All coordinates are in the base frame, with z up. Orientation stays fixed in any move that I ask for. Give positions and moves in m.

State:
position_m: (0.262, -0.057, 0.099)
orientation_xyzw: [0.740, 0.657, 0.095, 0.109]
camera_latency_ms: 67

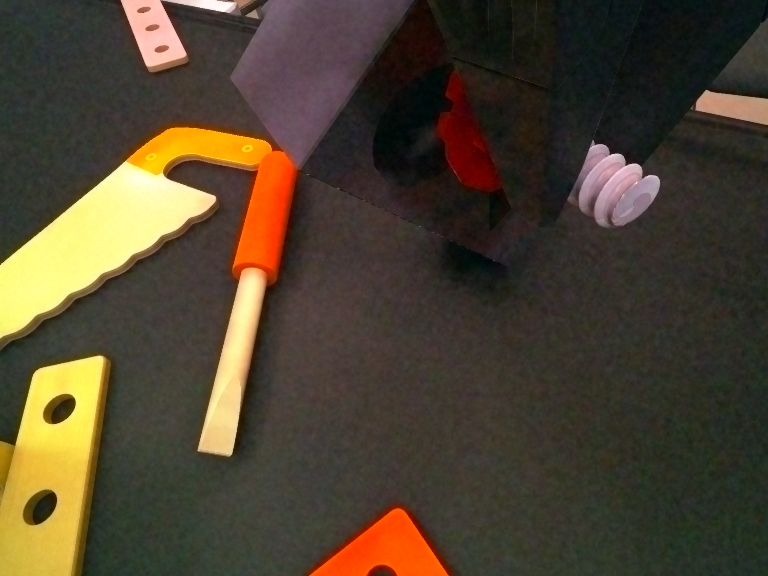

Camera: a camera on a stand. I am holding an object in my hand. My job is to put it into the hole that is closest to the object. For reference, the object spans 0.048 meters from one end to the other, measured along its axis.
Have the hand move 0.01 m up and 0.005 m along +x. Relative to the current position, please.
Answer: (0.005, 0.000, 0.010)

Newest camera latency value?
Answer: 67 ms
